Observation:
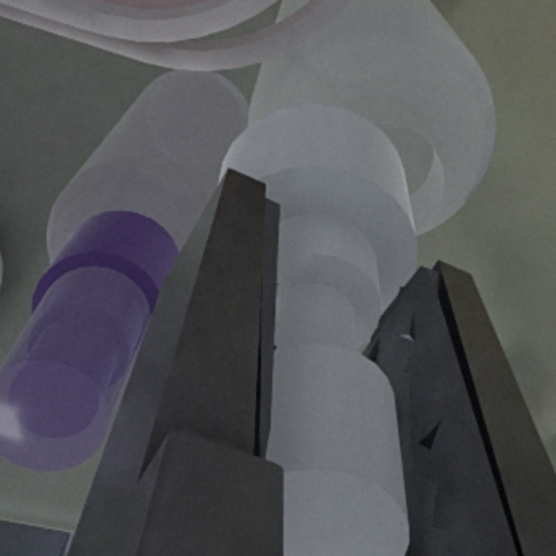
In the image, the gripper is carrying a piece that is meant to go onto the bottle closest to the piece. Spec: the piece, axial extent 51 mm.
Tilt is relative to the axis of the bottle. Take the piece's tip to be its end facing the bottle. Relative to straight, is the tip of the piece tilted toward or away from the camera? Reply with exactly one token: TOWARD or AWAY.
TOWARD

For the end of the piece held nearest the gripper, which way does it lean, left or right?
left

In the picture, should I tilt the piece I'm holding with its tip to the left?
Yes

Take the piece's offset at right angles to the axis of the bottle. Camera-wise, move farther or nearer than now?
Farther

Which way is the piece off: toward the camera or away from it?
Toward the camera, 6 mm.

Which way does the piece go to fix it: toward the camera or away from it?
Away from the camera, 6 mm.

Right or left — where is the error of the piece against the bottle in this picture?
Left

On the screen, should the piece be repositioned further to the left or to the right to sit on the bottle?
It should be repositioned further to the right.

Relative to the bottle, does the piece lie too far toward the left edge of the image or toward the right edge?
It lies too far toward the left edge.
